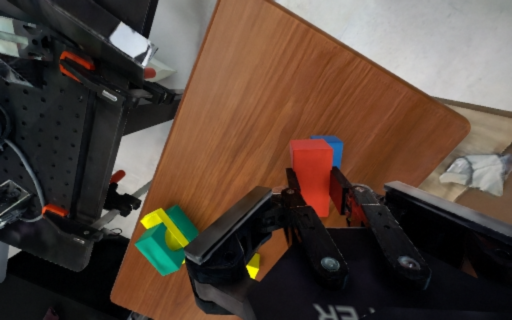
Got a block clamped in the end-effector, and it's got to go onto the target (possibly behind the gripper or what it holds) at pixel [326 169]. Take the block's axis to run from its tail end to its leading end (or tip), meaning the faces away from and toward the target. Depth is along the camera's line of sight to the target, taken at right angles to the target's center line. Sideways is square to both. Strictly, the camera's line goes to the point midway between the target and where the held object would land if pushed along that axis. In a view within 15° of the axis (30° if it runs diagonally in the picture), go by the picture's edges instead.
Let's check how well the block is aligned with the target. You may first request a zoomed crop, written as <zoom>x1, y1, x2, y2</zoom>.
<zoom>250, 80, 380, 210</zoom>
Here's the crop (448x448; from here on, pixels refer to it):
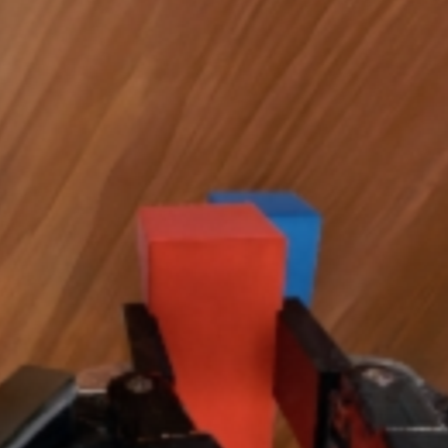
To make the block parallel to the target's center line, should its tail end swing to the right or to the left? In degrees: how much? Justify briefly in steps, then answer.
Leading end at (192, 312)
20 mm back along its center line: (205, 345)
If it were straight, that would be at (205, 345)
The difference has a component of 0.5 px to the right
At about 4.22 px/mm, that's 0.5 / 4.22 = 0.1 mm
Its tail end leans asin(0.1 / 20) = 0° that way
Final answer: 0 degrees
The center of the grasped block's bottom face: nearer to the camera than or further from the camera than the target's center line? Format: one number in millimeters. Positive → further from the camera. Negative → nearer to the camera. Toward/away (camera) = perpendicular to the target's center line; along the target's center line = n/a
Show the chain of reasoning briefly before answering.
Leading end at (192, 312), target at (264, 307)
Gap along the axis ≈ 30.6 mm
Pushed straight on, it lands at (176, 273)
Its miss has a component of 69.3 px nearer to the camera
Scale that way ≈ 2.97 px/mm
Offset = 69.3 / 2.97 = 23.3 mm
Final answer: -23.3
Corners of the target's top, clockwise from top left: (224, 214), (324, 213), (300, 393), (209, 392)
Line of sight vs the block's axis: 25 degrees
